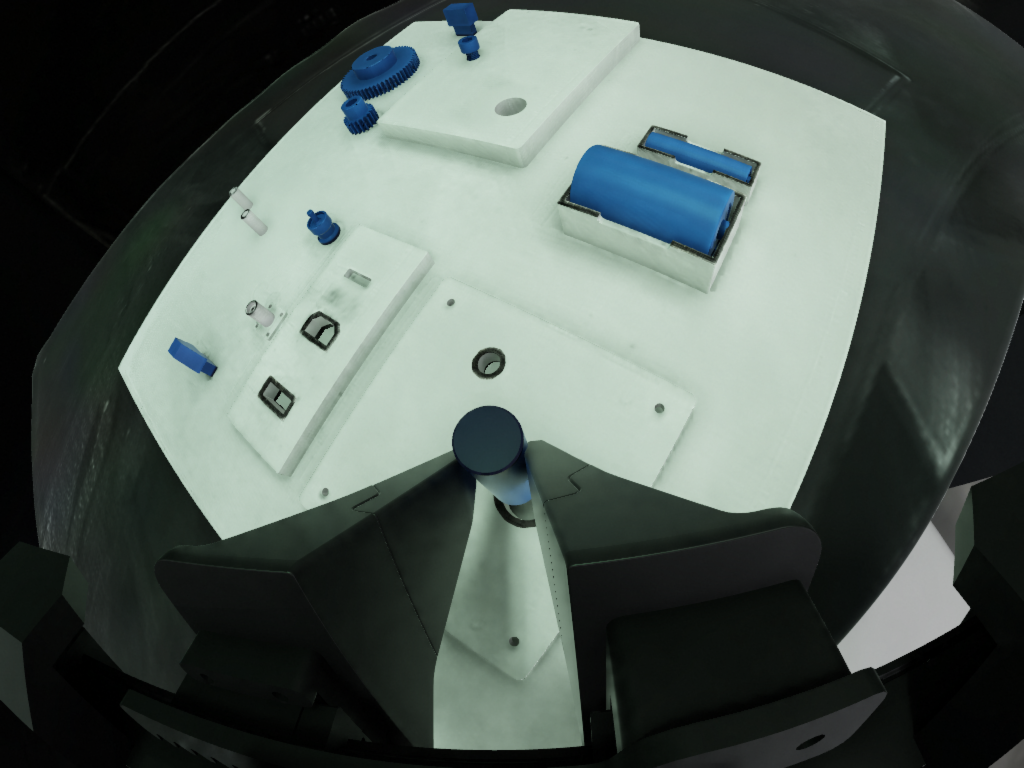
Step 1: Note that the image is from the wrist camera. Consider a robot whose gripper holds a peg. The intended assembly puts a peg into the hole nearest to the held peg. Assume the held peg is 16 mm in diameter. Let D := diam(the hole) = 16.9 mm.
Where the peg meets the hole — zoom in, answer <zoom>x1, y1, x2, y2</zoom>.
<zoom>390, 380, 580, 570</zoom>
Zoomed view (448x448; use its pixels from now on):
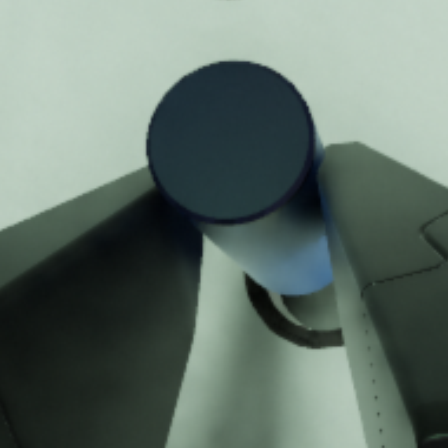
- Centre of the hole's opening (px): (323, 269)
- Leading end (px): (295, 238)
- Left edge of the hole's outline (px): (263, 271)
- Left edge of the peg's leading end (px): (237, 238)
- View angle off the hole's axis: 13 degrees
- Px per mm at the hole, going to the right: 7.1
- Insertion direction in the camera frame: [0.23, 0.33, 0.91]
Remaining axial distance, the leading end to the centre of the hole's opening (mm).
Hard to tell from nearly end-on: probably 0 to 10 mm. A side view would settle it.
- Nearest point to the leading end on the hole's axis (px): (317, 266)
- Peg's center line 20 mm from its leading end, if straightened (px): (257, 216)
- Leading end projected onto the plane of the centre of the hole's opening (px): (301, 242)
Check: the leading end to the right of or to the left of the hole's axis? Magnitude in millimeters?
3.1 mm left
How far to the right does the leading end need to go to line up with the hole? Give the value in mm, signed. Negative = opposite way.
3.1
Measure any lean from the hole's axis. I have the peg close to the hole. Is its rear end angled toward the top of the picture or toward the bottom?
Top
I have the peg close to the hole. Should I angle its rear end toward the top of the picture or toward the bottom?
Bottom
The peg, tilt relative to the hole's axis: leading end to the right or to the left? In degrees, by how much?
6 degrees left
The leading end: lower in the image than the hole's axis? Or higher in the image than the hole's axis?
Higher
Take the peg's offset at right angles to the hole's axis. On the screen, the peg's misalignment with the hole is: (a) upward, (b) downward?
(a) upward
